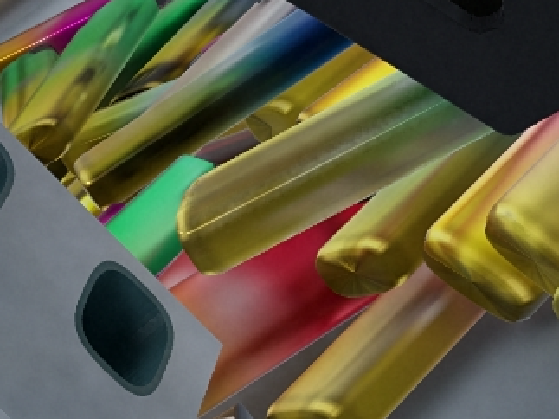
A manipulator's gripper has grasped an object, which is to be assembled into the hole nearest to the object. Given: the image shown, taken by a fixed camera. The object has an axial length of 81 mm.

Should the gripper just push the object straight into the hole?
No. Swing the object's tail end 12 deg toward the top of the picture and 3 deg toward the viewer, pivoting on its leading end. Shift the object 3.6 mm toward the bottom of the picture and 5.1 mm toward the viewer. Then push it straight in.
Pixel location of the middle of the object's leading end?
x=195, y=232
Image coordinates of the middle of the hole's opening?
x=125, y=326
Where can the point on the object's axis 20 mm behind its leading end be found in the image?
x=321, y=165
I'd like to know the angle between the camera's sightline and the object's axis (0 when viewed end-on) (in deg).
72 deg
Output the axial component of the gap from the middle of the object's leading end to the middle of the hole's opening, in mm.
14.7 mm
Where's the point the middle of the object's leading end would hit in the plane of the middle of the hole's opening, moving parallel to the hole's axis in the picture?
x=120, y=296
